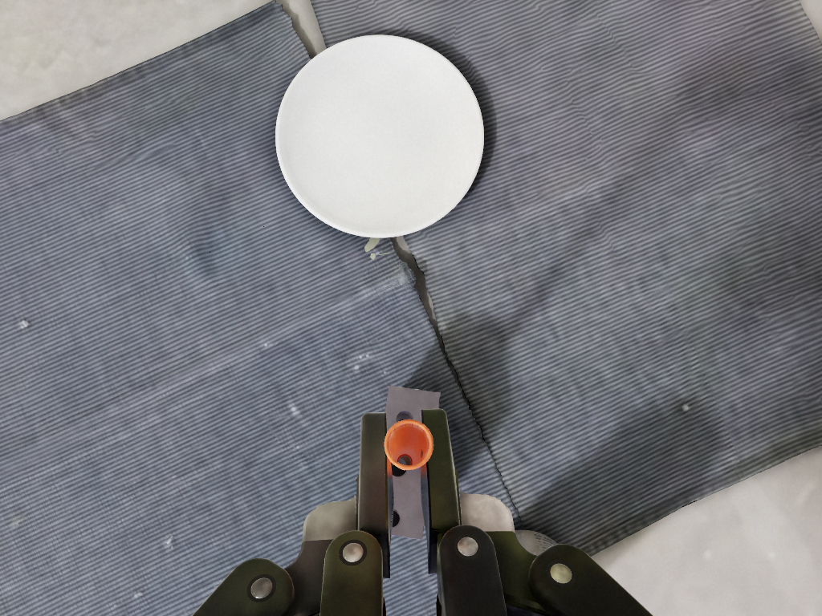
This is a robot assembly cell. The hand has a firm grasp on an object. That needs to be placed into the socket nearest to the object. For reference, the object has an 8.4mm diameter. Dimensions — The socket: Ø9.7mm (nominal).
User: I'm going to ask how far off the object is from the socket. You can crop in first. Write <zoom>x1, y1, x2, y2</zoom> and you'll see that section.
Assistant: <zoom>360, 430, 460, 530</zoom>
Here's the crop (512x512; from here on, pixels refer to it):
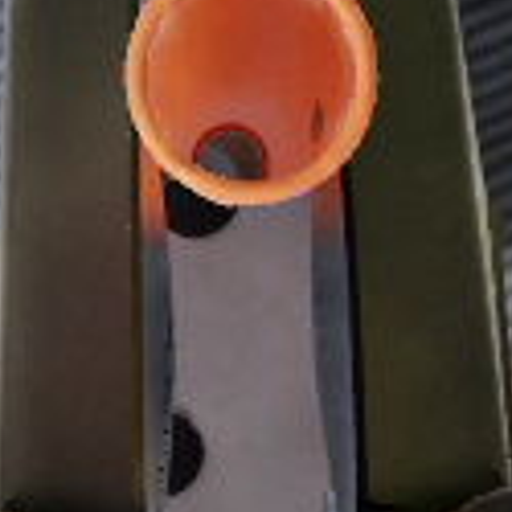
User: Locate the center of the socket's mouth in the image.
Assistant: (195, 190)
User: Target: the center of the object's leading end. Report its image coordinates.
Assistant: (229, 164)
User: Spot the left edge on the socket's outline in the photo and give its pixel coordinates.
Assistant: (149, 190)
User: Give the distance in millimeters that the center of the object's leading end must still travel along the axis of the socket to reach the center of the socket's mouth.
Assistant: Hard to tell from nearly end-on: probably 0 to 7 mm. A look from the side would settle it.
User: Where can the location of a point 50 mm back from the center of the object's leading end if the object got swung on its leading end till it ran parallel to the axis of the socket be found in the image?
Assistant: (235, 98)
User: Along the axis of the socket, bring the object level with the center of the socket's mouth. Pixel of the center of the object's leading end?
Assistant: (229, 165)
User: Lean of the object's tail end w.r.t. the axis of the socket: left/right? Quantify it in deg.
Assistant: 0 deg
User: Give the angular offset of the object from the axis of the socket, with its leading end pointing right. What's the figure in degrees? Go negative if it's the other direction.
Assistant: 0
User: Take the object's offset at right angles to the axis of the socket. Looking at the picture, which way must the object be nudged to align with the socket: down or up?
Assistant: Down
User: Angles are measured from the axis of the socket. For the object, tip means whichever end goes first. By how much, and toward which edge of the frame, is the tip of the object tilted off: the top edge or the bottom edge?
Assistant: 6° toward the top edge
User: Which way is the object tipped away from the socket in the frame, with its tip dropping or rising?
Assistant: rising
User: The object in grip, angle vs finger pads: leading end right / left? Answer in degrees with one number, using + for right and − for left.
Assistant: +1
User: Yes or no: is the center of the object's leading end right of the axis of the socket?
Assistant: yes
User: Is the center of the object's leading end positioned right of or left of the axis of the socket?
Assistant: right
